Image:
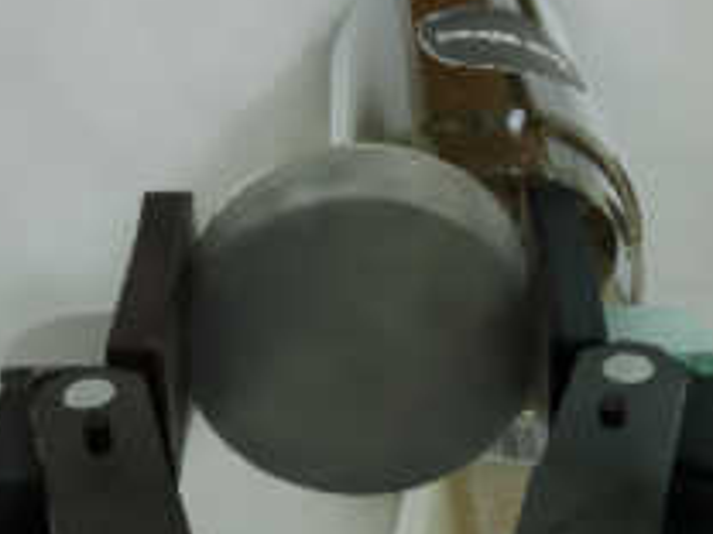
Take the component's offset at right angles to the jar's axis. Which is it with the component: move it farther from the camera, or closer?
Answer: Move it farther from the camera, 3.2 mm.
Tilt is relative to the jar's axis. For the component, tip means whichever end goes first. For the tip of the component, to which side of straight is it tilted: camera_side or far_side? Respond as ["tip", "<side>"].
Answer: ["tip", "camera_side"]
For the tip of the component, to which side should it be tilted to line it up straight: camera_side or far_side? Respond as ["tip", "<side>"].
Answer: ["tip", "far_side"]
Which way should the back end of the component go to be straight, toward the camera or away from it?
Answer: Toward the camera, by 2°.
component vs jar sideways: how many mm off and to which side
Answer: 17.9 mm, left
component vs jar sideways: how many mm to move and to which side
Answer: 17.9 mm, right
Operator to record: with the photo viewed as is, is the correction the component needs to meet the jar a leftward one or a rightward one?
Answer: Rightward
